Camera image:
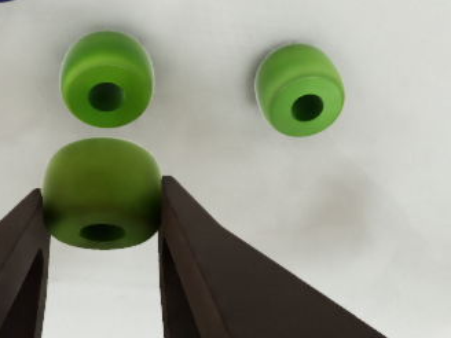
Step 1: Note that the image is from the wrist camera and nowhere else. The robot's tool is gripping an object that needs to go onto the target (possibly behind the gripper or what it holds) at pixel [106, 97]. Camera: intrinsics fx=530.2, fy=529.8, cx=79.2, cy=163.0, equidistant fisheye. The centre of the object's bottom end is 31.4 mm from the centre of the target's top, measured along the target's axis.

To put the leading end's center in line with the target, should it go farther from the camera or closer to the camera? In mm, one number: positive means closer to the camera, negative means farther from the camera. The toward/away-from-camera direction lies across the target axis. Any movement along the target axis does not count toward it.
-4.4

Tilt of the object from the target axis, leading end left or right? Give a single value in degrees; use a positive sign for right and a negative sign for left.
-1

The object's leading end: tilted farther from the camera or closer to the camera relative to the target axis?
Closer

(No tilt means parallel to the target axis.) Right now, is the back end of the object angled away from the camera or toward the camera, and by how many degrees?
Away from the camera, 17 degrees

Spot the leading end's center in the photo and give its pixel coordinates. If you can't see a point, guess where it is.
[103, 161]

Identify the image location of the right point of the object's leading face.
[156, 162]

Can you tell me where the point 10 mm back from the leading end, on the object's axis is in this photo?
[102, 199]

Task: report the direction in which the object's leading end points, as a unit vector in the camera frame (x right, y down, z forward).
[0.03, -0.88, 0.48]

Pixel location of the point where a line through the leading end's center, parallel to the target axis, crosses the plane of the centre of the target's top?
[105, 85]

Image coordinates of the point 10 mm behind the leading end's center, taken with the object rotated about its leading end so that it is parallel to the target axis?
[102, 191]

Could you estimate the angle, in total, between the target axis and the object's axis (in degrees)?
17
